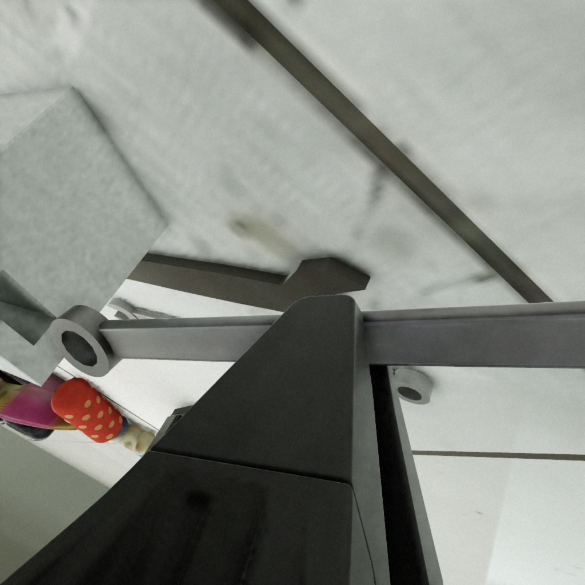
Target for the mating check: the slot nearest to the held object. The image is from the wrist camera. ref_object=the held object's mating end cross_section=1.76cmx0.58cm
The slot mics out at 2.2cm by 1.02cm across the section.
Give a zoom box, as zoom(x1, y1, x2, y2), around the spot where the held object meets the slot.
zoom(0, 150, 350, 500)
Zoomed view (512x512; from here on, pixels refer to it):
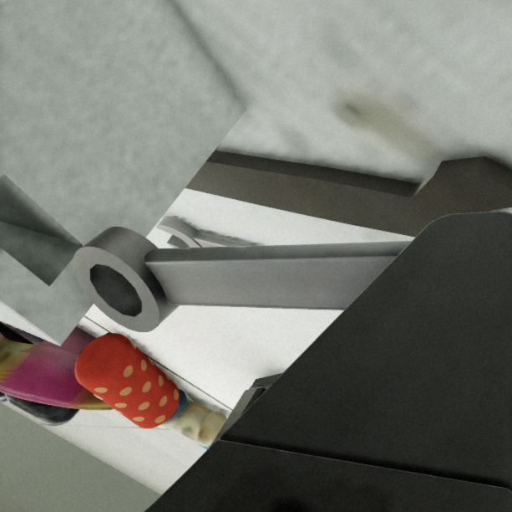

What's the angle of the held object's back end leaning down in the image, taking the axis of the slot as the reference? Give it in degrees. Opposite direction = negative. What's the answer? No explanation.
-11

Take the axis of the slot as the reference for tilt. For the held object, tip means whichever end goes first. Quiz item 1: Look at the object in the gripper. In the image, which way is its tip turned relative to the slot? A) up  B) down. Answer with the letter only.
B

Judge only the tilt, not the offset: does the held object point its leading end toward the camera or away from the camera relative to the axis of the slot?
away

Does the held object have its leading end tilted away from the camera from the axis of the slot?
yes

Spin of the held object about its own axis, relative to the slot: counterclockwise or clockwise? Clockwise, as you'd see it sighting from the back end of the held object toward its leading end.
clockwise

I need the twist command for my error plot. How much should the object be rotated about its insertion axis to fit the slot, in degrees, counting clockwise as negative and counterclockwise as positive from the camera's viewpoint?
18°

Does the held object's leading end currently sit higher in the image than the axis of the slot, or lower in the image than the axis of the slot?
lower

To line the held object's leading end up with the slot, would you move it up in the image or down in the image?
up
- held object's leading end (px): (96, 280)
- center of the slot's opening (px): (27, 232)
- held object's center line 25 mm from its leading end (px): (193, 278)
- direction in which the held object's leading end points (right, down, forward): [-0.85, 0.06, 0.53]
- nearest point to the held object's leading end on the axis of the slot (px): (101, 254)
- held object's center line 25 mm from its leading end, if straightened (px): (194, 312)
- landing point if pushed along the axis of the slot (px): (23, 256)
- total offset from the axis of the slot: 4.6 mm
